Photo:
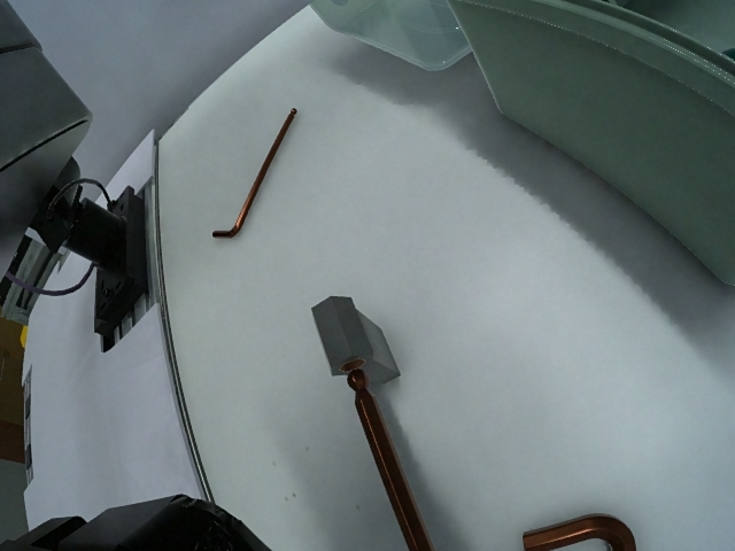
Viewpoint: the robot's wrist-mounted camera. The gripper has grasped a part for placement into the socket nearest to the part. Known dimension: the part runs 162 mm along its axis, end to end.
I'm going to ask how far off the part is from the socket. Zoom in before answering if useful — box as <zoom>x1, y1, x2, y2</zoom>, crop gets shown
<zoom>290, 330, 410, 450</zoom>
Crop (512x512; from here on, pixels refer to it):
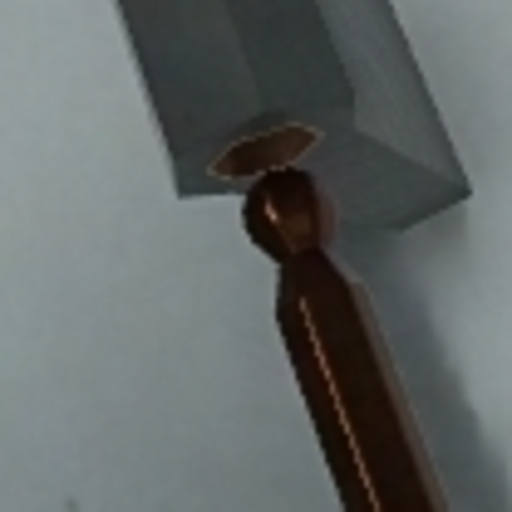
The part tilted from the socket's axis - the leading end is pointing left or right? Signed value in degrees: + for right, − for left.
+1.5
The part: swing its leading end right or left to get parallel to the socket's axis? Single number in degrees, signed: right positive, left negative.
-1.5
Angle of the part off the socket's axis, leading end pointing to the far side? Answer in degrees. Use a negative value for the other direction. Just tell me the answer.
-1.3
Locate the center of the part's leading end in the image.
(276, 175)
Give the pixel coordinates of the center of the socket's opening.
(265, 153)
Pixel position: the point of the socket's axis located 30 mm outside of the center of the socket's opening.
(378, 448)
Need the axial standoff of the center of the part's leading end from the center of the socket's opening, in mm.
2.6 mm
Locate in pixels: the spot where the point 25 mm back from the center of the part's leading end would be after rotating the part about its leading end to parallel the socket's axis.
(371, 422)
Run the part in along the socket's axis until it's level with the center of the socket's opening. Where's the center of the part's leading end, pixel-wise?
(267, 151)
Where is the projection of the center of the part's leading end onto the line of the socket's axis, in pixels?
(274, 177)
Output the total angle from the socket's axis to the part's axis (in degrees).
1.9°
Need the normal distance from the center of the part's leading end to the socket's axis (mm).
0.3 mm
